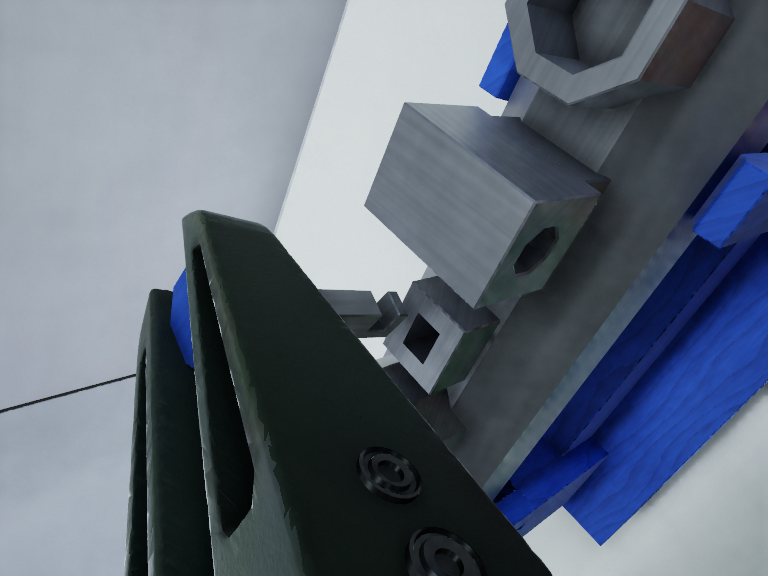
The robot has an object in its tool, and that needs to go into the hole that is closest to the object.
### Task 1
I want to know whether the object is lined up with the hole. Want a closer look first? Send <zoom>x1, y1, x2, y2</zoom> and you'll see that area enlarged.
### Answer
<zoom>310, 180, 490, 360</zoom>
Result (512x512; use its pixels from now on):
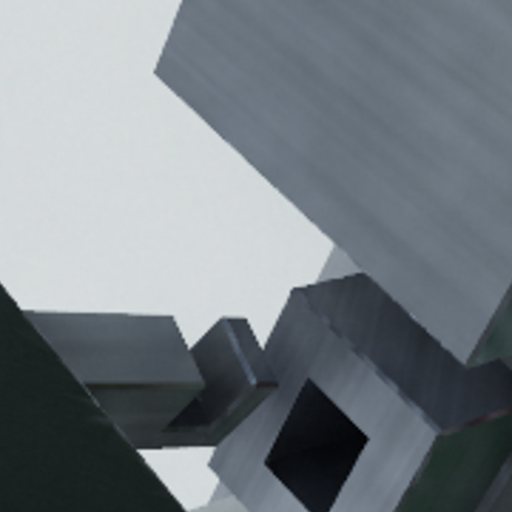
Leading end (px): (232, 382)
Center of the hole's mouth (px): (314, 451)
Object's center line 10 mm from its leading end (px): (123, 382)
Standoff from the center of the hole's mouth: 5.0 mm
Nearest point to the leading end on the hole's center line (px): (266, 467)
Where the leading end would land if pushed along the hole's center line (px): (281, 368)
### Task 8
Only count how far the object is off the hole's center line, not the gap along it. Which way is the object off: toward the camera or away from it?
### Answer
Away from the camera, 0.8 mm.
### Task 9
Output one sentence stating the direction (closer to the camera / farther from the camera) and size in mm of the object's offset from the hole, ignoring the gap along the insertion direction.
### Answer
The object is 0.8 mm farther from the camera.
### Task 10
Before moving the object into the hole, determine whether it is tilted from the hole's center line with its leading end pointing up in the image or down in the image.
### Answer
Down
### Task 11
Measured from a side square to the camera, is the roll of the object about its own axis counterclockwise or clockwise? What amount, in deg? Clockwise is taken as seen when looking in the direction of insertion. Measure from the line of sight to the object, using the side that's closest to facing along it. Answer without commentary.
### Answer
34° counterclockwise
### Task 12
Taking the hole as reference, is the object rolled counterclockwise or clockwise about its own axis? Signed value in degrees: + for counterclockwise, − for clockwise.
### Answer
-15
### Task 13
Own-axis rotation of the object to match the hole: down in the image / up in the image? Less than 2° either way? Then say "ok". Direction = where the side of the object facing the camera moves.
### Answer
Up
